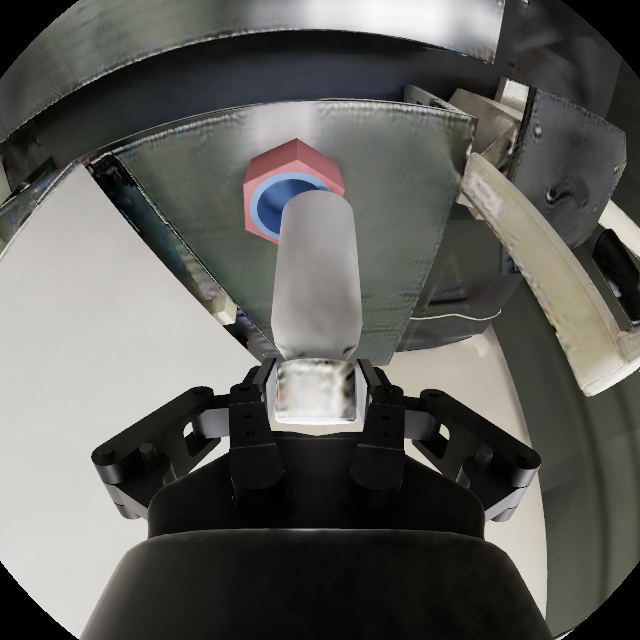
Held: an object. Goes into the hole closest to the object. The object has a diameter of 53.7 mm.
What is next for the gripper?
Swing the object's back end 4° right and 9° toward the camera, pivoting on its leading end. Shift the object 19 mm left. Then guide it straight in.
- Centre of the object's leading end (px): [317, 214]
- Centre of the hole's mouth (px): [292, 209]
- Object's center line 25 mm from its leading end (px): [317, 238]
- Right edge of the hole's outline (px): [327, 207]
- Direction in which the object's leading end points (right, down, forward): [0.00, -0.91, 0.41]
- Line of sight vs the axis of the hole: 34°
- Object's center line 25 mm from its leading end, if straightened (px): [320, 234]
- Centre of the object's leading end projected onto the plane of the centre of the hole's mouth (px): [317, 208]
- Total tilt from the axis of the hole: 10°
